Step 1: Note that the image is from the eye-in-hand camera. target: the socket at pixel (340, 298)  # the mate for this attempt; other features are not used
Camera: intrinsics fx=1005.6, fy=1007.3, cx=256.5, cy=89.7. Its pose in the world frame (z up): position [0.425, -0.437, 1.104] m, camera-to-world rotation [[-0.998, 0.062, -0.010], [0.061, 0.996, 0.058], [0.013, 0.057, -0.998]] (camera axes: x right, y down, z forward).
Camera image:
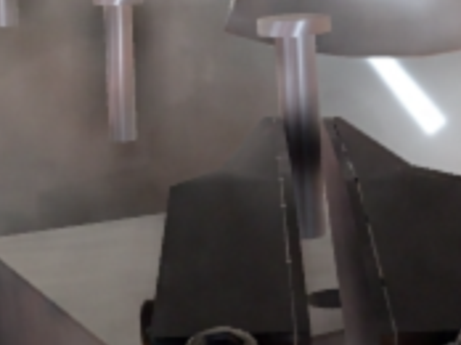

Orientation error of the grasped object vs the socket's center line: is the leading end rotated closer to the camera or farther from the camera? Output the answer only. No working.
Farther
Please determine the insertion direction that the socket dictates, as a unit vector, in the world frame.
[0.00, 1.00, 0.00]
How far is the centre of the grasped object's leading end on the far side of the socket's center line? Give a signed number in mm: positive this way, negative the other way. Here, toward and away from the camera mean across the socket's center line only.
9.5
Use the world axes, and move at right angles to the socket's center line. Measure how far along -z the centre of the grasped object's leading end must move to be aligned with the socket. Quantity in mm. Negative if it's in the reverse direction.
-9.7
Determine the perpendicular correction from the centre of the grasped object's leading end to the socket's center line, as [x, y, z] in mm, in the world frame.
[-3.3, 0.0, 9.7]
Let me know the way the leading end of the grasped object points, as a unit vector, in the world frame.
[-0.01, 0.99, -0.11]
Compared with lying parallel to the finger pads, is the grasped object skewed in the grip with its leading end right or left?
Right
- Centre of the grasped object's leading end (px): (307, 233)
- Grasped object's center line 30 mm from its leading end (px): (293, 17)
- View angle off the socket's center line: 74.8 degrees
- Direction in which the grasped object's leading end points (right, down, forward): [0.07, 0.98, 0.16]
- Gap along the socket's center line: 6.7 mm
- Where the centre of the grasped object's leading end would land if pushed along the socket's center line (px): (310, 281)
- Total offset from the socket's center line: 10.3 mm
